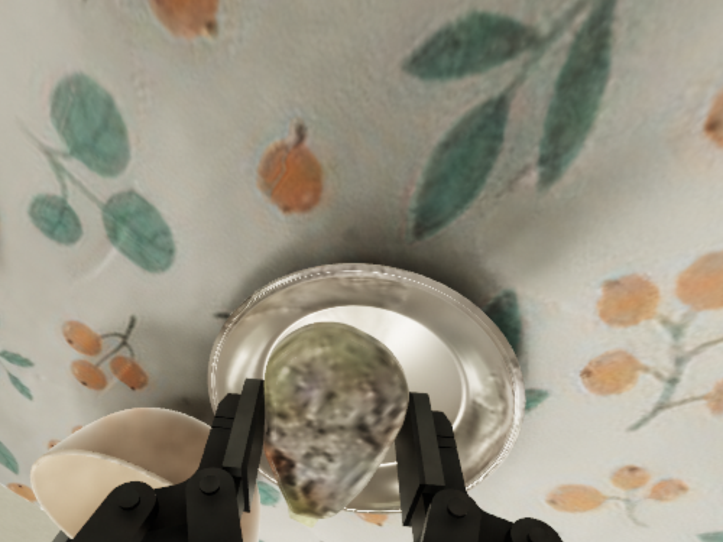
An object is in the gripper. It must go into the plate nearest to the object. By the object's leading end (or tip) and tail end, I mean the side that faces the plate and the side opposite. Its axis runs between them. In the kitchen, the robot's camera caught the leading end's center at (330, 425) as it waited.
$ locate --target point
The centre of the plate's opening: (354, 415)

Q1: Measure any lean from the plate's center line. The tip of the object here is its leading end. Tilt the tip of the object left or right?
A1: Right
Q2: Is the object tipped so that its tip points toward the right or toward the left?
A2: Its tip points toward the left.
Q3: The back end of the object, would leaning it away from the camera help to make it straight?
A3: Yes
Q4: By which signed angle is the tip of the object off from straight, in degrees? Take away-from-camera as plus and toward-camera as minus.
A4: +2°
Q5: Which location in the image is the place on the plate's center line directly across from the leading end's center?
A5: (341, 483)
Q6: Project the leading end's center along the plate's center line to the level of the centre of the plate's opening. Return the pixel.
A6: (347, 360)
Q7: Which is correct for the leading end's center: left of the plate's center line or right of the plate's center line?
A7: Left
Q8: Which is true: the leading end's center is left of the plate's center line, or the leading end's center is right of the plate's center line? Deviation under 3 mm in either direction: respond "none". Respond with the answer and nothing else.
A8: Left
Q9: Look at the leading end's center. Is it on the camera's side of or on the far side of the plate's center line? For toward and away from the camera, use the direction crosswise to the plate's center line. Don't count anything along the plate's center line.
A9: Camera's side
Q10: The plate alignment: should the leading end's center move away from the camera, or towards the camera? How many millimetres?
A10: 28.8 mm away
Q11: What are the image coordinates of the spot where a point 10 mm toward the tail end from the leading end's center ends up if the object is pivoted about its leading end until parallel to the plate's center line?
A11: (325, 445)
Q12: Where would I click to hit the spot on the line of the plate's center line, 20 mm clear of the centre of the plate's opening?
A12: (348, 445)
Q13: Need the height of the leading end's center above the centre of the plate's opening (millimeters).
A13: 41.5
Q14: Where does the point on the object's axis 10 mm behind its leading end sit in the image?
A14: (330, 445)
